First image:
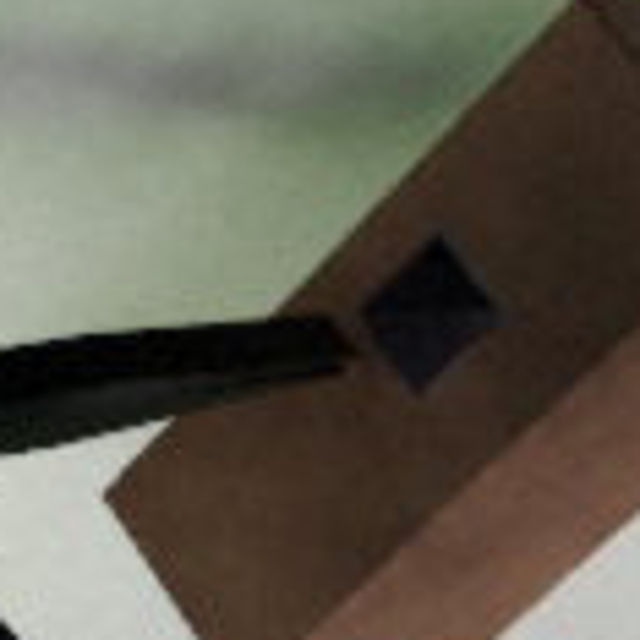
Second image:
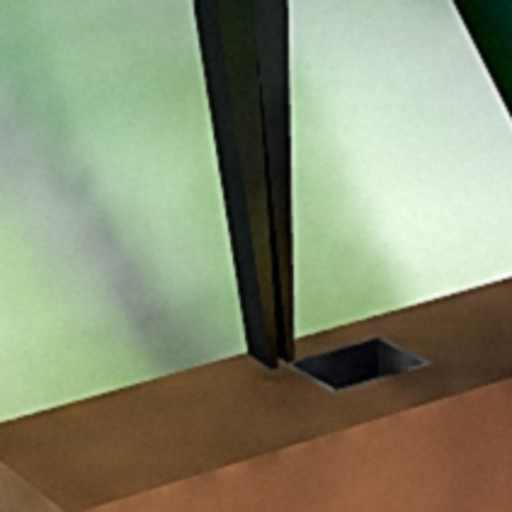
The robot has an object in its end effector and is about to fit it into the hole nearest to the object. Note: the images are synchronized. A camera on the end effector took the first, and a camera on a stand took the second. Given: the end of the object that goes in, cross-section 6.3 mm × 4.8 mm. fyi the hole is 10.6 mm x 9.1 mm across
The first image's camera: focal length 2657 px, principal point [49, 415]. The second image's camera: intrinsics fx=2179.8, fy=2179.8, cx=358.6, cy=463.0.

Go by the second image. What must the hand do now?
Swing the object's rear end 4° to the far side, pivoting on its leading end. Shift the object 8.7 mm right. Then slide it straight in.
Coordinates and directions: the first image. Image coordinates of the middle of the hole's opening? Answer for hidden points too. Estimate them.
[427, 314]
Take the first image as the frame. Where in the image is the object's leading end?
[334, 344]
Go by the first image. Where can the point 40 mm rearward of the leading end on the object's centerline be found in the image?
[48, 394]
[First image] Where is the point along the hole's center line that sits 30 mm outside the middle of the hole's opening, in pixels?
[221, 323]
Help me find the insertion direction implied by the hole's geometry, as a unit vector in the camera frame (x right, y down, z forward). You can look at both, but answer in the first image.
[0.63, -0.05, 0.77]
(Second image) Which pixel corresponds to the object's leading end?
[271, 358]
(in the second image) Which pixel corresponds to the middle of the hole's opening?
[357, 363]
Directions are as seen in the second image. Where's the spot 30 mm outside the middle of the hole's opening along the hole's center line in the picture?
[336, 77]
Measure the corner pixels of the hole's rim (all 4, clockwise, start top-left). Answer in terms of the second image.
[290, 363], [376, 338], [424, 363], [336, 389]
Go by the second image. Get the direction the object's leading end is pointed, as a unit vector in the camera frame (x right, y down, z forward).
[0.06, 0.88, 0.47]
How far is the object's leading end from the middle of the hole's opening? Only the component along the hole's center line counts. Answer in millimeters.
1.7 mm
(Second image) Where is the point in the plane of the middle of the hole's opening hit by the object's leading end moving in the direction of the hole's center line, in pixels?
[272, 373]
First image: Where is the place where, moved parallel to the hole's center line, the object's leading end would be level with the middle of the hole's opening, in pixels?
[344, 343]
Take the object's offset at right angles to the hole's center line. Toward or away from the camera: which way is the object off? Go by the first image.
Away from the camera
